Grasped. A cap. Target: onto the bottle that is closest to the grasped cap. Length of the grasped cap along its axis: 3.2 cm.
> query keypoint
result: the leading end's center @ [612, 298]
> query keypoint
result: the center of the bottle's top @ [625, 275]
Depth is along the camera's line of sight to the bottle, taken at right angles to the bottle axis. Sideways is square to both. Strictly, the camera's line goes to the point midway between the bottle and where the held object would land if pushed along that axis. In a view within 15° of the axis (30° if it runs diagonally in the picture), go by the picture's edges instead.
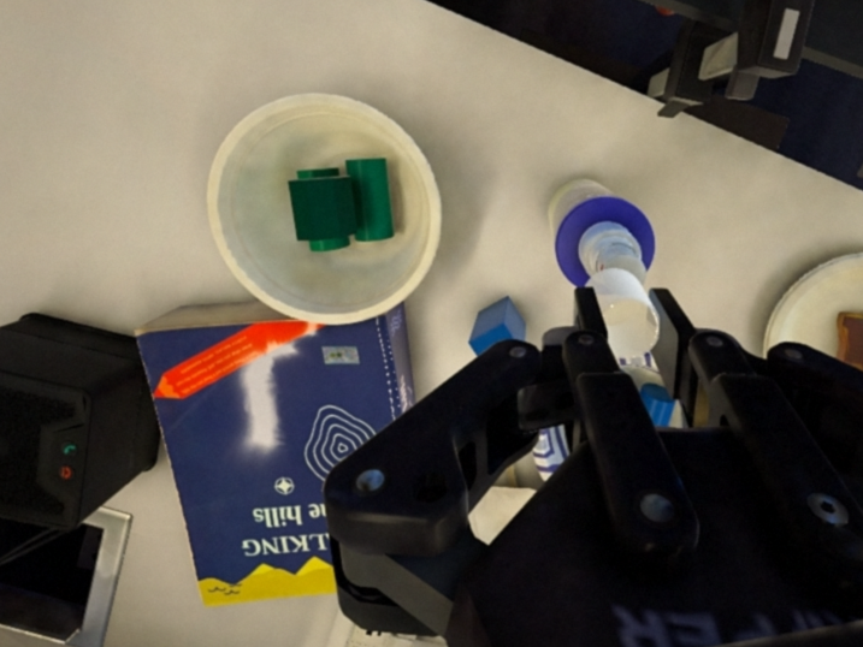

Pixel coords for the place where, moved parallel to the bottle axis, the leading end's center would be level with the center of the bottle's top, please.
[611, 296]
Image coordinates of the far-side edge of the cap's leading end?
[627, 323]
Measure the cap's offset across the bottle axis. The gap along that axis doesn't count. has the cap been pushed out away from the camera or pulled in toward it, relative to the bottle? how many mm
pushed out away from the camera, 5.1 mm
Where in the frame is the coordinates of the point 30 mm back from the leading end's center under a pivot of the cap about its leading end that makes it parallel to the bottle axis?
[627, 327]
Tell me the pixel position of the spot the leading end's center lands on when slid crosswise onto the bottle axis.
[625, 276]
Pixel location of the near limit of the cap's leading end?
[597, 272]
